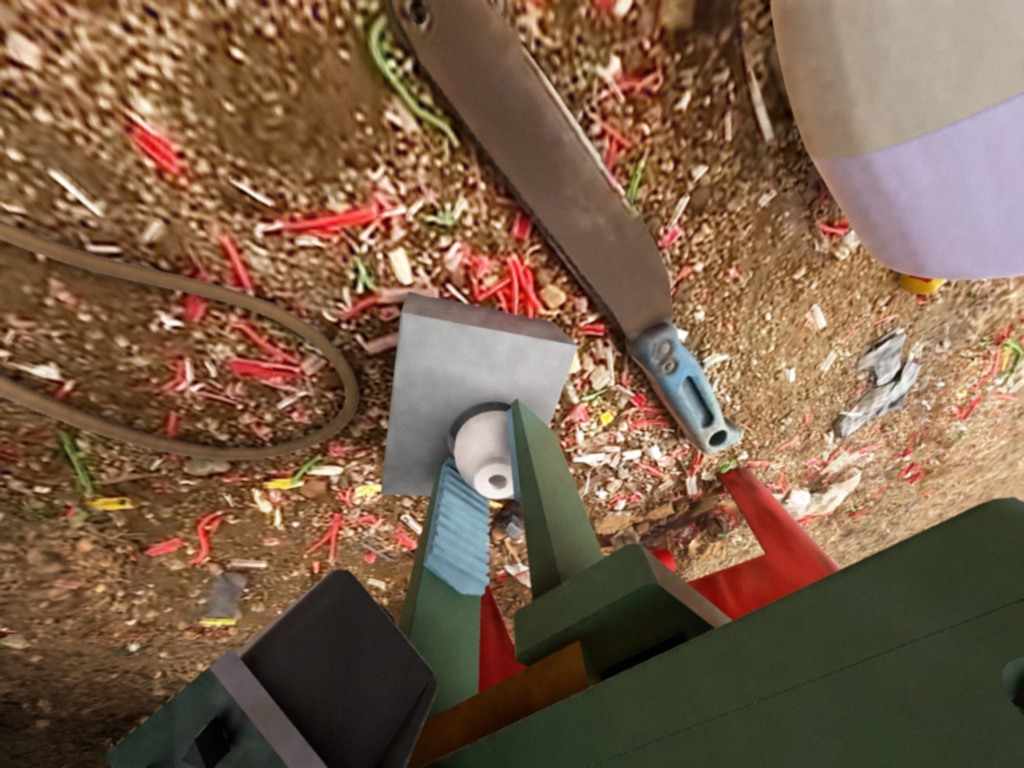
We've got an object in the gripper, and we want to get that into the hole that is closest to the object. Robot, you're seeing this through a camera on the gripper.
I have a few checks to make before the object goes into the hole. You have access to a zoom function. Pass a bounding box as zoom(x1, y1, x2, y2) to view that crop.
zoom(420, 340, 600, 520)
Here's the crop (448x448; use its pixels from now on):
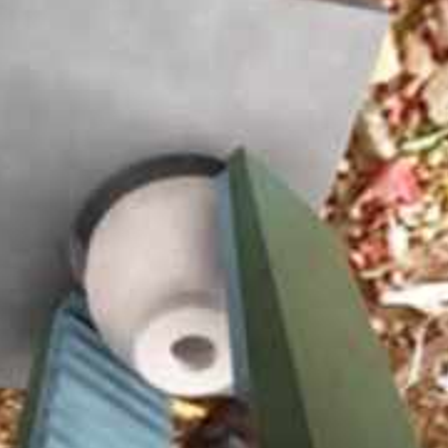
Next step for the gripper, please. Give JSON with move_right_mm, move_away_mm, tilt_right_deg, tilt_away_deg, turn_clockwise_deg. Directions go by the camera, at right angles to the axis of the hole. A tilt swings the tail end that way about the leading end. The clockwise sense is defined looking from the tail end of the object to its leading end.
{"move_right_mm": -1.9, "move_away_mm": -1.0, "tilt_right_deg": 7, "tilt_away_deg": 2, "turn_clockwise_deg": 0}
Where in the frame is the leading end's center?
[189, 259]
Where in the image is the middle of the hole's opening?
[173, 242]
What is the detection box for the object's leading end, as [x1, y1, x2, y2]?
[88, 175, 287, 334]
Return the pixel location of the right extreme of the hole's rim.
[273, 216]
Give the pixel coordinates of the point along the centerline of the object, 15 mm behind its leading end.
[191, 318]
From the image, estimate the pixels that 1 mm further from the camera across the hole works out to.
4.4
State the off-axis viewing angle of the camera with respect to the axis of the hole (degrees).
38
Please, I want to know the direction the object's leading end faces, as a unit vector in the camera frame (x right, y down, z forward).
[-0.07, -0.46, 0.89]
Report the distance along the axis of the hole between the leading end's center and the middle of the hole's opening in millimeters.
5 mm
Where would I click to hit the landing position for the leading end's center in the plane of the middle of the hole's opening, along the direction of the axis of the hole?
[185, 243]
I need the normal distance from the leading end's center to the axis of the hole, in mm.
2
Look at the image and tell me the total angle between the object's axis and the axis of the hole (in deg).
8
